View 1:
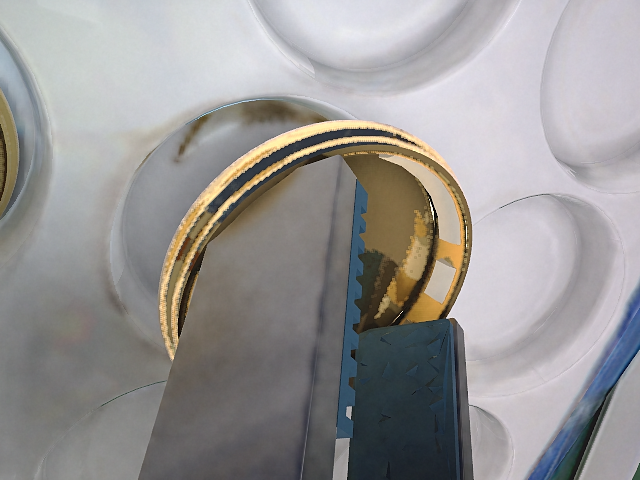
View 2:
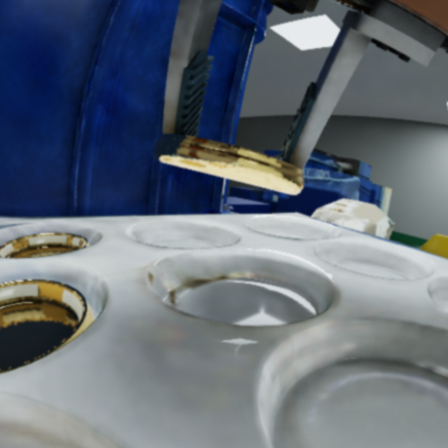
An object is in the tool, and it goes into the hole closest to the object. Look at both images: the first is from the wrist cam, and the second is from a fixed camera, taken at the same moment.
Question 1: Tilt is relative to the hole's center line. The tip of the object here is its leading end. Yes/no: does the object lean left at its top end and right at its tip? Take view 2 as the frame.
no

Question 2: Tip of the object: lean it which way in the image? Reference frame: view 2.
Right

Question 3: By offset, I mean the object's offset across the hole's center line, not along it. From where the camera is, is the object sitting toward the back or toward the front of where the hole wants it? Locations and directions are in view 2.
back

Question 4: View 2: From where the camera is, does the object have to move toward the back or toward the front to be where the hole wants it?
front

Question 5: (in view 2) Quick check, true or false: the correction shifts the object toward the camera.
True

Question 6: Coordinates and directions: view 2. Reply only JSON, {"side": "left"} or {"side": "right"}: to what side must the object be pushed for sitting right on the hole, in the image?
{"side": "right"}

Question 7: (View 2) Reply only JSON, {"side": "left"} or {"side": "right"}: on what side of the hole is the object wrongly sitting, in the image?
{"side": "left"}
